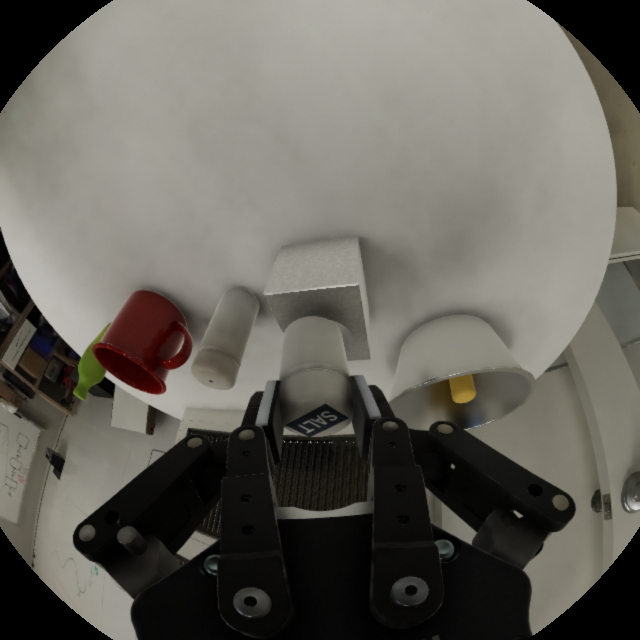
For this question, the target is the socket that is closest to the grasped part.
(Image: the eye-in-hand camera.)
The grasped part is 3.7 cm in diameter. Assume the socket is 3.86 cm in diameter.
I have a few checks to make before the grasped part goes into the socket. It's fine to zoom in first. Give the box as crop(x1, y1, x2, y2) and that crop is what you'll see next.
crop(190, 260, 420, 490)
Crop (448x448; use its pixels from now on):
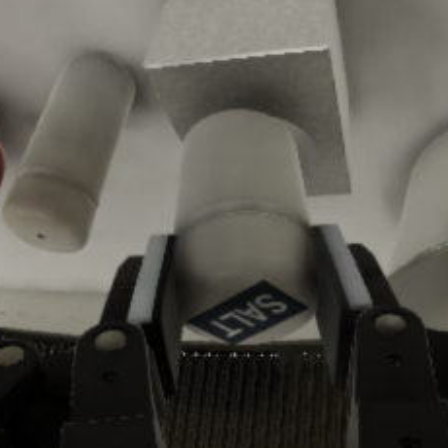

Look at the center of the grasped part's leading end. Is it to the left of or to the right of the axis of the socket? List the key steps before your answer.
Leading end at [238, 153], socket at [260, 151]
Gap along the axis ≈ 13.3 mm
Pushed straight in, it lands at [242, 122]
Its miss has a component of 21.4 px left
Scale that way ≈ 2.89 px/mm
Offset = 21.4 / 2.89 = 7.4 mm
Answer: Left

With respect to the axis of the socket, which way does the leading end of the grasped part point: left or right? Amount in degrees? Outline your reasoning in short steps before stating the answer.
Leading end at [238, 153]
50 mm back along its center line: [244, 281]
If it were straight, that would be at [217, 301]
The difference has a component of 25.0 px right
At about 3.91 px/mm, that's 25.0 / 3.91 = 6.4 mm
Its back end leans asin(6.4 / 50) = 7° that way, so its leading end points left
Answer: 7 degrees left

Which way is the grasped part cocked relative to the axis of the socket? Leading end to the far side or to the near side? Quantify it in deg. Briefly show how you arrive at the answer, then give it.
If it were straight, the grasped part would be seen about 53° from end-on
It's seen about 39° from end-on
Its back end leans 53 - 39 = 14° to the near side, so its leading end points to the far side
Answer: 14 degrees to the far side

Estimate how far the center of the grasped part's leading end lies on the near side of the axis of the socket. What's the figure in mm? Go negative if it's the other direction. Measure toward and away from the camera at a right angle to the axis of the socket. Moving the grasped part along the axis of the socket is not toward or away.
14.7
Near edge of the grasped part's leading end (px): [241, 106]
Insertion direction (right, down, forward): [0.10, -0.75, 0.66]
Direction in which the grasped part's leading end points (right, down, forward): [-0.05, -0.58, 0.81]
